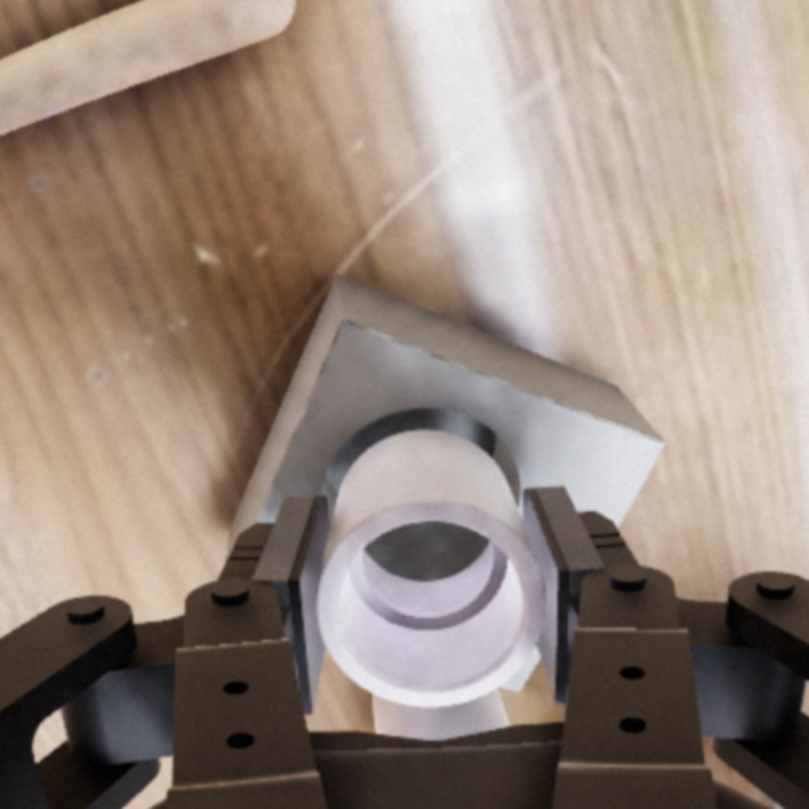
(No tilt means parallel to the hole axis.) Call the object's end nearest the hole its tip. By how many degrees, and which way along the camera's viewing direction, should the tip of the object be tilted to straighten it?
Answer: 11.8° toward the camera
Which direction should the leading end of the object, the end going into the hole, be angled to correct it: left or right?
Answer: left
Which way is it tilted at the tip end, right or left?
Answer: right
